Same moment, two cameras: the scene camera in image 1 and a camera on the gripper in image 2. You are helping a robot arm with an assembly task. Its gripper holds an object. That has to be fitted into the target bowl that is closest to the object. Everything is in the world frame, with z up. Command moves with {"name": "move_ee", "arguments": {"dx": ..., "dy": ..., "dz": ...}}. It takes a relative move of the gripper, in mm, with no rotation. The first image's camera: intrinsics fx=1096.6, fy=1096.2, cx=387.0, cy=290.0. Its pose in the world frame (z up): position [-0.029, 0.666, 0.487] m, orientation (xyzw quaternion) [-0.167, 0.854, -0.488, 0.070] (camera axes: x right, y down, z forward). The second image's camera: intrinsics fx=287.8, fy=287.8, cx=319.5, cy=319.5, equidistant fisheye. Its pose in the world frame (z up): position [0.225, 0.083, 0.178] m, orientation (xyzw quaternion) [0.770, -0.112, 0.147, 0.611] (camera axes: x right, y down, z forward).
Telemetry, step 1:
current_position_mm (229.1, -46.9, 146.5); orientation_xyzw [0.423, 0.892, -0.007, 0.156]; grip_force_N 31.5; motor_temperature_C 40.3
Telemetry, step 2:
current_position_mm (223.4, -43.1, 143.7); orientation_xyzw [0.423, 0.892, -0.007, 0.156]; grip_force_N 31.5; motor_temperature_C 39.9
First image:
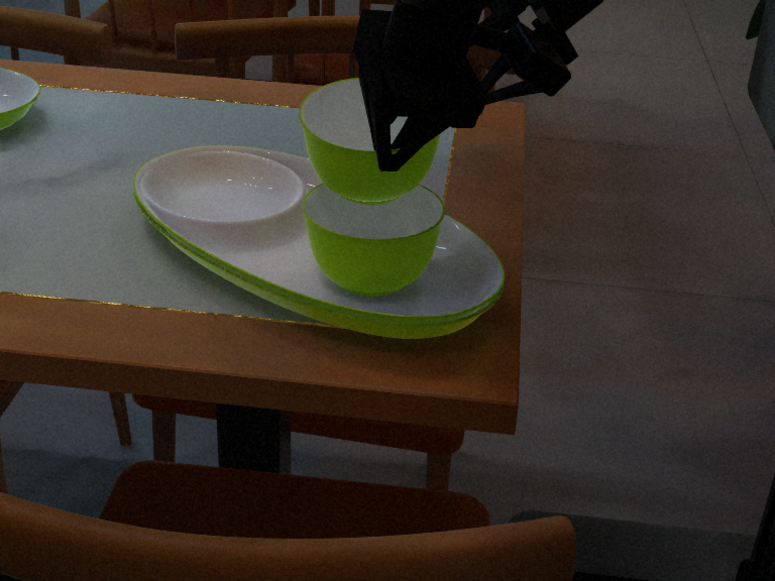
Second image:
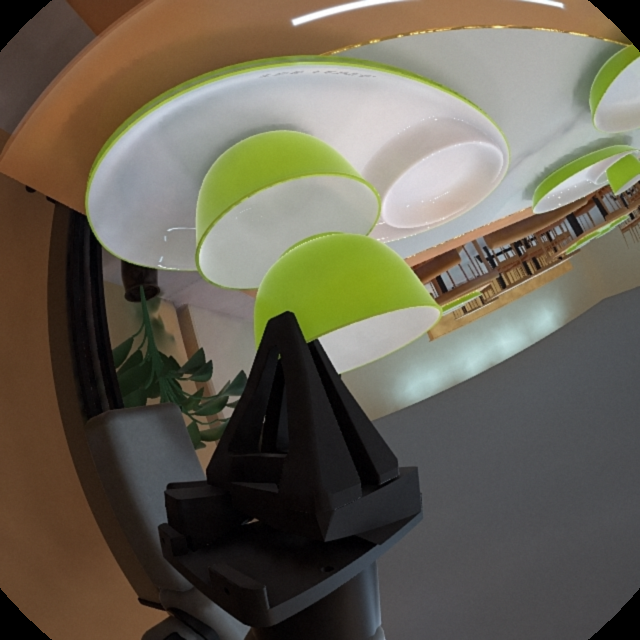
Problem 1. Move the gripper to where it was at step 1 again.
{"name": "move_ee", "arguments": {"dx": 5.7, "dy": -3.8, "dz": 2.8}}
